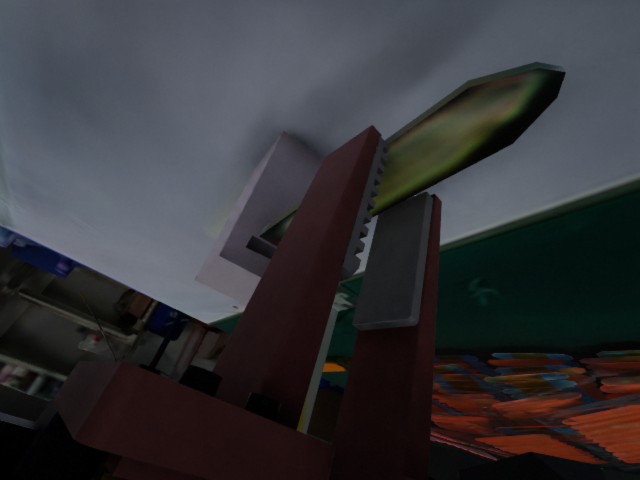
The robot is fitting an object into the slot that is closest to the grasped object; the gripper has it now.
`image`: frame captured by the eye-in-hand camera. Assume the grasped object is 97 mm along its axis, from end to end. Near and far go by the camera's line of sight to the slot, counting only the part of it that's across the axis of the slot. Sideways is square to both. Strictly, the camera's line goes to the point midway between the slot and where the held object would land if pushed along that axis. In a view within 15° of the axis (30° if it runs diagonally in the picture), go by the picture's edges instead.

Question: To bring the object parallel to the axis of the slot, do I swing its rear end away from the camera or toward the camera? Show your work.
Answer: If it were straight, the object would be seen about 33° from end-on
It's seen about 45° from end-on
Its rear end leans 45 - 33 = 12° away from the camera, so its leading end points toward the camera
Answer: Toward

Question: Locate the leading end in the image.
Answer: (278, 244)

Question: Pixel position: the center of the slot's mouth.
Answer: (270, 252)

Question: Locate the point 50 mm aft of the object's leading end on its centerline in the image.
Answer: (381, 180)

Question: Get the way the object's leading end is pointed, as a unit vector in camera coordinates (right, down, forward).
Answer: [-0.68, 0.39, 0.62]

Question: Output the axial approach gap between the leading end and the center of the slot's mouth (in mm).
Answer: 8.6 mm

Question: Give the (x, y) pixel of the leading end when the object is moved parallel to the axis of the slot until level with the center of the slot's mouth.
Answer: (269, 251)

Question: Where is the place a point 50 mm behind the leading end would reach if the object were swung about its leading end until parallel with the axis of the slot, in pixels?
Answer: (360, 183)

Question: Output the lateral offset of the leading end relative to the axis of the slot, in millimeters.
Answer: 0.7 mm
